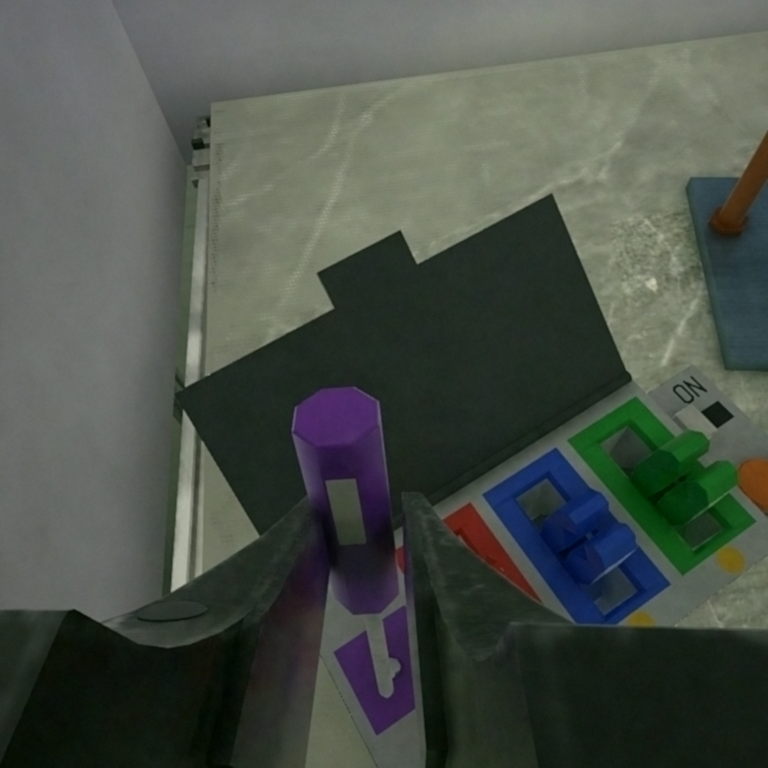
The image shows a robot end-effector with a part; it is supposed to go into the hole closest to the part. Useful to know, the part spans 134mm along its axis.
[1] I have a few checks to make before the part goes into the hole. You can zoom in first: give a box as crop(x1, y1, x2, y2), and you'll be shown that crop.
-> crop(340, 648, 460, 768)
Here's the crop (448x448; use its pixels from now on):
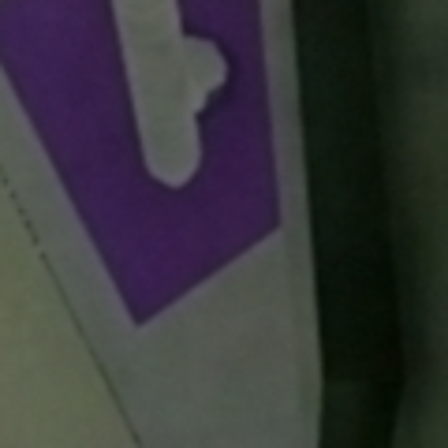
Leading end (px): x=175, y=171
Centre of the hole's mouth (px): x=191, y=72
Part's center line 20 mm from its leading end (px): x=158, y=75
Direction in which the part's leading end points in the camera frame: [0.08, 0.75, 0.65]

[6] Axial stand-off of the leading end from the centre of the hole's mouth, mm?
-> Can't tell exactly when looking along the axis: roughly 24 to 51 mm. A look from the side would help.
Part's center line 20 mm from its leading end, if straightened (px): x=159, y=164
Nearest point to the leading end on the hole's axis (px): x=172, y=52
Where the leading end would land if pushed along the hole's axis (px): x=194, y=178

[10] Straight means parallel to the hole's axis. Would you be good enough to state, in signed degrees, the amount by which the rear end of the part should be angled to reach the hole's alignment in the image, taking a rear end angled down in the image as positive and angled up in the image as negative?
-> +20°

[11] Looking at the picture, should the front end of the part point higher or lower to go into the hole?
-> higher

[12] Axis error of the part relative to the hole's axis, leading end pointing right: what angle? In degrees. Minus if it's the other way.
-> 1

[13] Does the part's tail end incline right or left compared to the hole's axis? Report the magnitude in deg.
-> 1° left

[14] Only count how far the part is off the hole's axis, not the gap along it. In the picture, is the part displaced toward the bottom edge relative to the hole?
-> Yes

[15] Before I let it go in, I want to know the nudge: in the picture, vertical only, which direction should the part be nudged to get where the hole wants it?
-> Up

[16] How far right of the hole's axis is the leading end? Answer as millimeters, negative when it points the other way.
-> 0

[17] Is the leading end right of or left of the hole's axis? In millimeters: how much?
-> 0 mm
